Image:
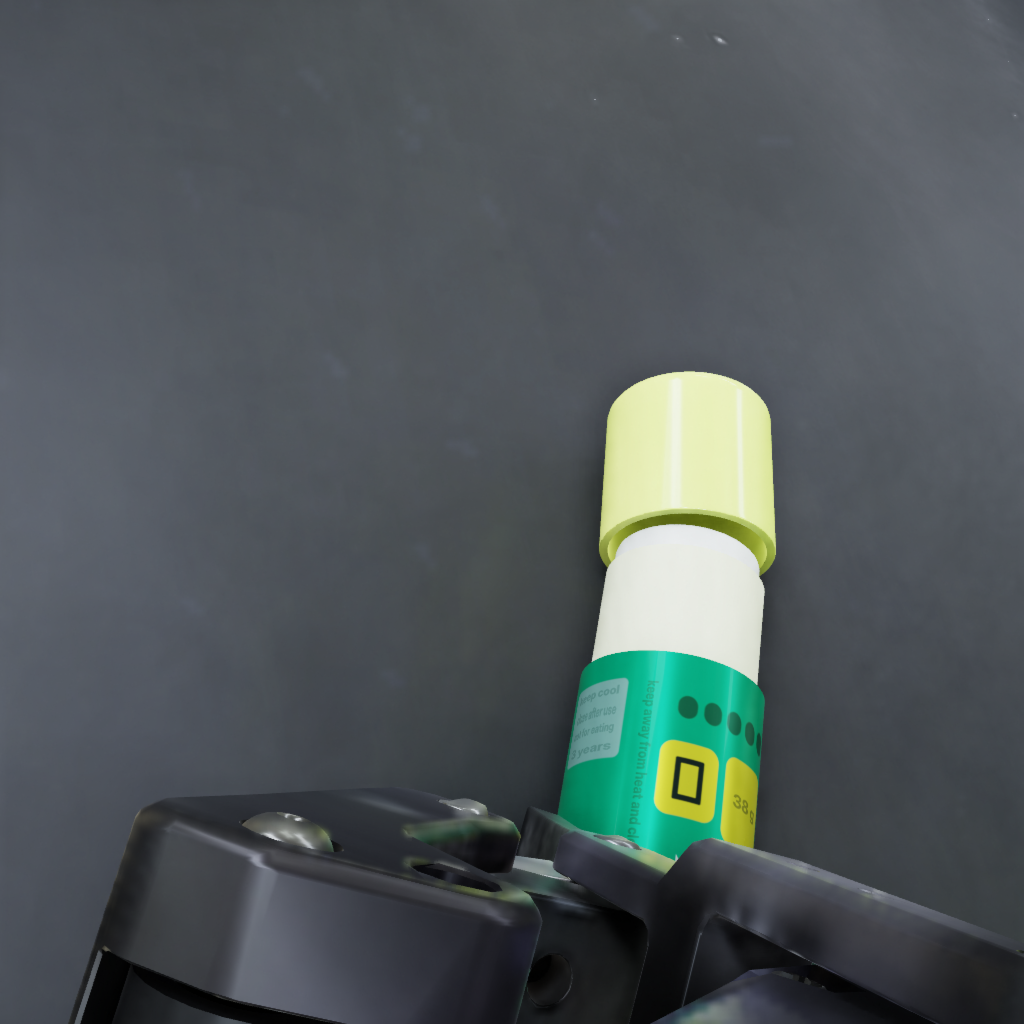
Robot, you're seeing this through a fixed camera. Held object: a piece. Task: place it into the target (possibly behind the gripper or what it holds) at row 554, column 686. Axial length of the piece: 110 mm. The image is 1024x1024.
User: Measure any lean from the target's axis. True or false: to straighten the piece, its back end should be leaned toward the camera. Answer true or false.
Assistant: false
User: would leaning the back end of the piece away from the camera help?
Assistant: yes
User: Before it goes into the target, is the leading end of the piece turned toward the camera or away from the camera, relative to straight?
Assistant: away
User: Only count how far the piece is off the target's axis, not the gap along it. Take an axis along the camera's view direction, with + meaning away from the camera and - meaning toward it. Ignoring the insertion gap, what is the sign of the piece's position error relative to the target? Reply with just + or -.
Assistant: -
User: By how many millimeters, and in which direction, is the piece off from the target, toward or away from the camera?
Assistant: 1 mm toward the camera
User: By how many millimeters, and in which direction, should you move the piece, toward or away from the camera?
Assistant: 1 mm away from the camera
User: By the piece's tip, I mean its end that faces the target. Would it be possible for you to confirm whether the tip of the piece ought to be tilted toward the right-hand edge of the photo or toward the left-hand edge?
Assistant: It ought to be tilted toward the left-hand edge.
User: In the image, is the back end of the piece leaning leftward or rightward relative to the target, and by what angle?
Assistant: Leftward, 5°
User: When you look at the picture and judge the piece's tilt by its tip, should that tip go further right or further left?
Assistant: The tip should go further left.
